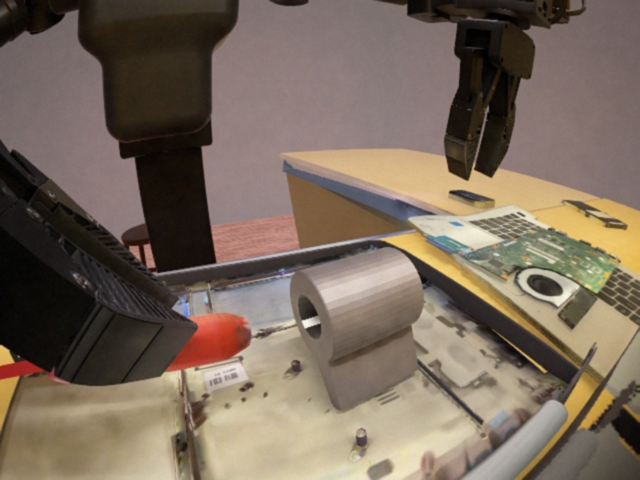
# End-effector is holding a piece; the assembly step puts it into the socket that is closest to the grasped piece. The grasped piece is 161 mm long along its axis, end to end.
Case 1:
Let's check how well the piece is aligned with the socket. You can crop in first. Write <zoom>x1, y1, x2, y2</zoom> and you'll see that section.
<zoom>140, 180, 360, 400</zoom>
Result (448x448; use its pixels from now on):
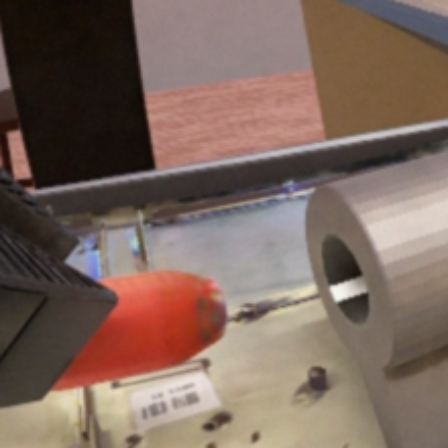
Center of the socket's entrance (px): [344, 280]
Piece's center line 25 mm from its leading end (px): [111, 327]
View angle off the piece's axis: 67 degrees
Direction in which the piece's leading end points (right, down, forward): [0.77, -0.07, 0.64]
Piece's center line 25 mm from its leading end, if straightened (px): [109, 332]
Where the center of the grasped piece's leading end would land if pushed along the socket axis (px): [340, 266]

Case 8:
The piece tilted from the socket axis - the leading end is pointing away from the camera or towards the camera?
Away

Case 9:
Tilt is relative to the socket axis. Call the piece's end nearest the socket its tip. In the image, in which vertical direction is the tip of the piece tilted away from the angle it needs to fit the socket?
Down

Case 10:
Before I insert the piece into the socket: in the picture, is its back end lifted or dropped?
Lifted
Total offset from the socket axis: 3.6 mm
